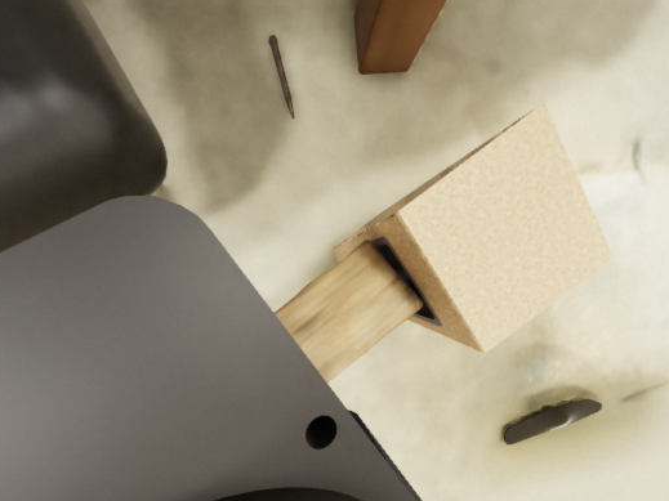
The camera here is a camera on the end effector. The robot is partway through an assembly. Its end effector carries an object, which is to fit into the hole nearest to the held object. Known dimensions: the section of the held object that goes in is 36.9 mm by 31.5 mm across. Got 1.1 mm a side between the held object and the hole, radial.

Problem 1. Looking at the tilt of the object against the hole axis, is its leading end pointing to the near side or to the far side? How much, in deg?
3 degrees to the far side
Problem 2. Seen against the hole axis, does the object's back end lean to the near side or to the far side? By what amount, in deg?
3 degrees to the near side
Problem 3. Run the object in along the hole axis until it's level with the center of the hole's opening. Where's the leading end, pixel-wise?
(391,275)
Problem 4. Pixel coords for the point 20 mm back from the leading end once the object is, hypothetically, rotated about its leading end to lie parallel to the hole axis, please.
(353,303)
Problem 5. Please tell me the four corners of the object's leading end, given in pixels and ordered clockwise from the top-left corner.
(369,235), (427,304), (402,310), (358,258)
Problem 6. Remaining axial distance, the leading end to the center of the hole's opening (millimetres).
2.2 mm
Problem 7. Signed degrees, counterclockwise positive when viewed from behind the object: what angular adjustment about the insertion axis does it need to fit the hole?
-15
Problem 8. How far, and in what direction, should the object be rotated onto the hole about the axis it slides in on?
15 degrees clockwise
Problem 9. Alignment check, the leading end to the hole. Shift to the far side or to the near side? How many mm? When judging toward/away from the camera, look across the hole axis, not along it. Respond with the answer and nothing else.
1.3 mm to the far side
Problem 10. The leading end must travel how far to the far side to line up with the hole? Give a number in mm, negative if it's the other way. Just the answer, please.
1.3
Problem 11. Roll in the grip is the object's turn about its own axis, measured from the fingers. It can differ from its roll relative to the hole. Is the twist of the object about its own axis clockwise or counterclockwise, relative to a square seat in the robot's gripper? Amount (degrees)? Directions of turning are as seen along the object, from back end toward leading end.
19 degrees counterclockwise
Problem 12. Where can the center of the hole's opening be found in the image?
(396,281)
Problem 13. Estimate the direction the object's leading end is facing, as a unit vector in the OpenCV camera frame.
[0.78, -0.62, 0.05]
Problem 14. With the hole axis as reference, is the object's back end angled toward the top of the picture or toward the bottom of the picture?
Down
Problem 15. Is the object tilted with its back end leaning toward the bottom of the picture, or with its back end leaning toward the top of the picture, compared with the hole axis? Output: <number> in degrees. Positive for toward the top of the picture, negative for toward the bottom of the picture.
-2
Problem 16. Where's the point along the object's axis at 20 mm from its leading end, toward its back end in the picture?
(354,304)
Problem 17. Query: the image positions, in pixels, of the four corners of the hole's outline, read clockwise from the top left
(362,250), (387,242), (438,321), (402,308)
